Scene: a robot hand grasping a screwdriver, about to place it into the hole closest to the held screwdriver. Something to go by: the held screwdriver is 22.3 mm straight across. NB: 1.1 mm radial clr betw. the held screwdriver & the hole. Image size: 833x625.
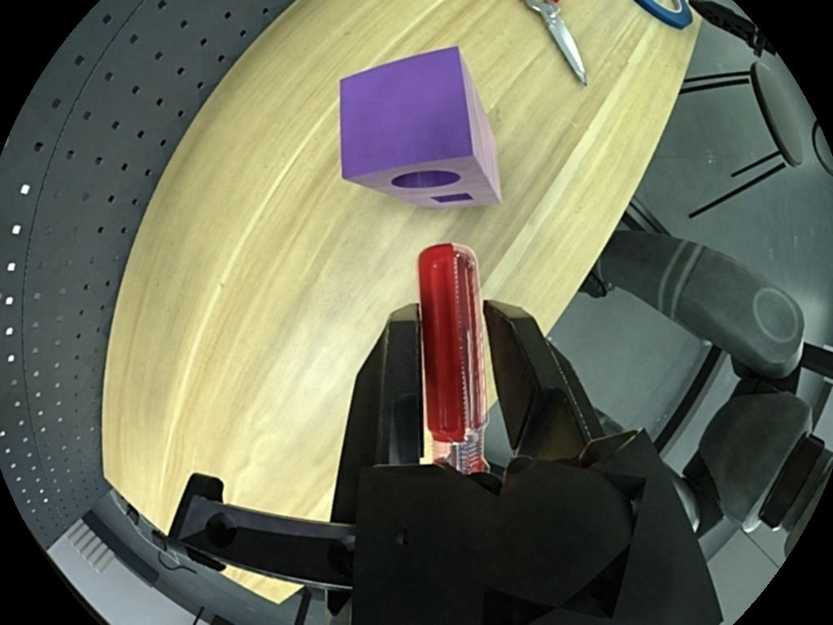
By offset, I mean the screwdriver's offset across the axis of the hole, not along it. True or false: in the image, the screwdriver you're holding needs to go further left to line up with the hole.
True
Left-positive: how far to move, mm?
4.8 mm
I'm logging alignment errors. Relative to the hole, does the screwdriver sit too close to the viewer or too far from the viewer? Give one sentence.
It sits too far from the viewer.
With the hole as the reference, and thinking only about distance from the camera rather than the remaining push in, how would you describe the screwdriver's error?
Further from the camera than the target
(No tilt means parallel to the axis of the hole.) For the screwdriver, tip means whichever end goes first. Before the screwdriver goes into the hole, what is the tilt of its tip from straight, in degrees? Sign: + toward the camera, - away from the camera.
-17°
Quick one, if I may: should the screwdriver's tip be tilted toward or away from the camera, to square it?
Toward
